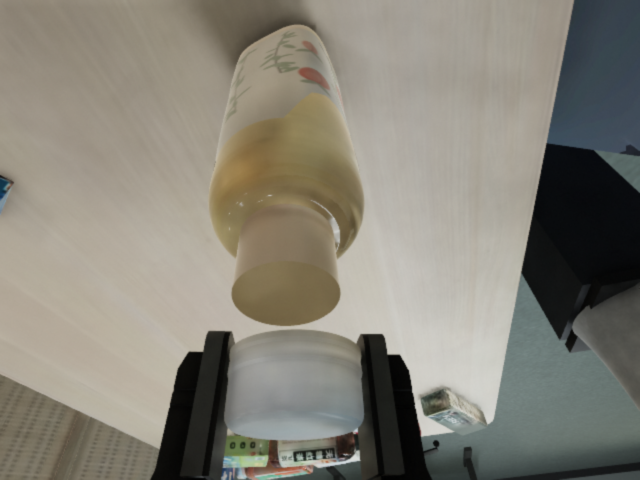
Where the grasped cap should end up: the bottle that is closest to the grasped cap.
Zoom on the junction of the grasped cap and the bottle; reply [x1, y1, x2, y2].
[120, 220, 380, 480]
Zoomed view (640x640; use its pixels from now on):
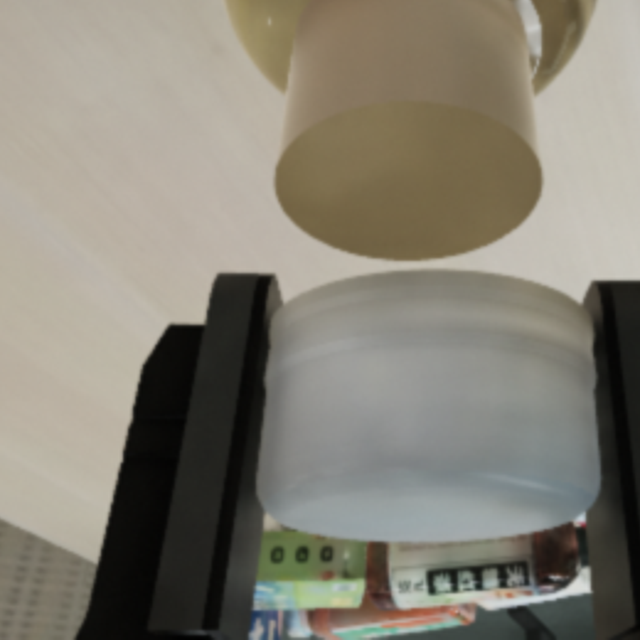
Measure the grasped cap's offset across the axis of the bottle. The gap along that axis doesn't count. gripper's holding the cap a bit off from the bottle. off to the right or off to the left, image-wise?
to the right
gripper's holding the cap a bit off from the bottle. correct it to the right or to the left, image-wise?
to the left
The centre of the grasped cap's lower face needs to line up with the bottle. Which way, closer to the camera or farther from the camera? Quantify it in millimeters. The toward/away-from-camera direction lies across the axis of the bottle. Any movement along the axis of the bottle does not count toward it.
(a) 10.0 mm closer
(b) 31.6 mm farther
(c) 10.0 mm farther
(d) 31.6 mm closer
a
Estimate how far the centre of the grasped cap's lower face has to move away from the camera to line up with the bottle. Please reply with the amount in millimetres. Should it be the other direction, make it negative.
-10.0
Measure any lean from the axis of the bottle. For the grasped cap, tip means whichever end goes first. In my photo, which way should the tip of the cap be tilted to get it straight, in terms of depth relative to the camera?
Away from the camera
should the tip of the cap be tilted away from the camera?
yes
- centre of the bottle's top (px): (410, 189)
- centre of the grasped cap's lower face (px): (432, 333)
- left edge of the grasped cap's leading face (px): (269, 334)
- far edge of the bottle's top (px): (410, 261)
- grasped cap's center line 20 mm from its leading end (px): (430, 505)
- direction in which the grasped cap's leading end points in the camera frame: [-0.03, -0.80, 0.60]
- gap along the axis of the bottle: 15.3 mm
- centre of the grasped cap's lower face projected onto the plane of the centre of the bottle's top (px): (431, 231)
